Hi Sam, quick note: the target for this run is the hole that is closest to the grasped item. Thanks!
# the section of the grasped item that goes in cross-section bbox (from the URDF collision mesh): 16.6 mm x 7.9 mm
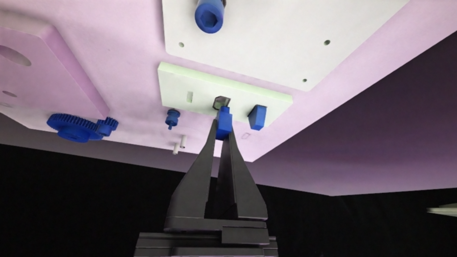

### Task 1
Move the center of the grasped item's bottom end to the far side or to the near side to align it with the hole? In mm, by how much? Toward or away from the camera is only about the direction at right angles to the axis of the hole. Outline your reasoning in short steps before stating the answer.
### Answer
Leading end at (222, 110), hole at (220, 104)
Gap along the axis ≈ 4.3 mm
Pushed straight in, it lands at (223, 107)
Its miss has a component of 3.1 px to the far side
Scale that way ≈ 0.61 px/mm
Offset = 3.1 / 0.61 = 5.1 mm
=> Near side, 5.1 mm
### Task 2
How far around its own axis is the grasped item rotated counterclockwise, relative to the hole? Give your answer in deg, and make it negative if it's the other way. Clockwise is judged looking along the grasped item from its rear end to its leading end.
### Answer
-6
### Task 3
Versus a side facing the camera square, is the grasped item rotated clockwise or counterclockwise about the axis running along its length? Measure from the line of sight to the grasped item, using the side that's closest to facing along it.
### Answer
Clockwise
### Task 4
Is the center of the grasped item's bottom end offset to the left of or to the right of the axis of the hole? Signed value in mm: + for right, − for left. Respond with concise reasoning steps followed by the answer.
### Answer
Leading end at (222, 110), hole at (220, 104)
Gap along the axis ≈ 4.3 mm
Pushed straight in, it lands at (223, 107)
Its miss has a component of 2.5 px right
Scale that way ≈ 1.04 px/mm
Offset = 2.5 / 1.04 = 2.4 mm
=> 2.4
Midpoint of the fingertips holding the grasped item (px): (221, 124)
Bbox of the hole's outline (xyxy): [214, 97, 228, 110]
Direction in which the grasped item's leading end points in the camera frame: [0.04, -0.87, 0.49]
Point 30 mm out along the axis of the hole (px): (217, 132)
